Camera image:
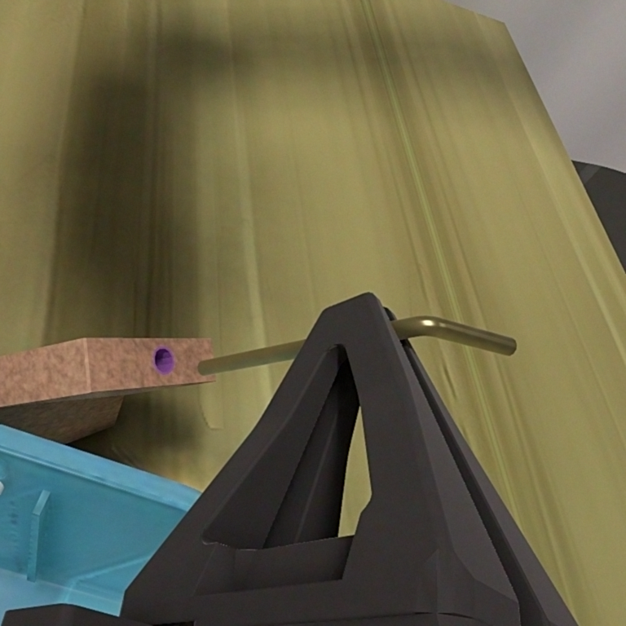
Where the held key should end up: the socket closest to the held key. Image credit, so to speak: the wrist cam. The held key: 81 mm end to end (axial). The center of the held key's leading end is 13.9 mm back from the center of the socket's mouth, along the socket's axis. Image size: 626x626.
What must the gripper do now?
Swing the held key's rear end 7 degrees away from the camera, pivoting on its leading end. Shift the held key 4.2 mm up in the image. Then guide it straight in.

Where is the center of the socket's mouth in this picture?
(163, 360)

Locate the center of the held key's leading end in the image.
(203, 368)

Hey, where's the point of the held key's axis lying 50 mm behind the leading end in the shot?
(348, 340)

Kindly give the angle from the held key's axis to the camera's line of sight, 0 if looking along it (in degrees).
43 degrees

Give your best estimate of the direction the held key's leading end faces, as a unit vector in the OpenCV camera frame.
[-0.78, 0.18, 0.60]

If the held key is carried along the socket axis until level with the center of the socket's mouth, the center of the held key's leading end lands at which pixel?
(166, 374)

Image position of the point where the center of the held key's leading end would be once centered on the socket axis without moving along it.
(200, 353)
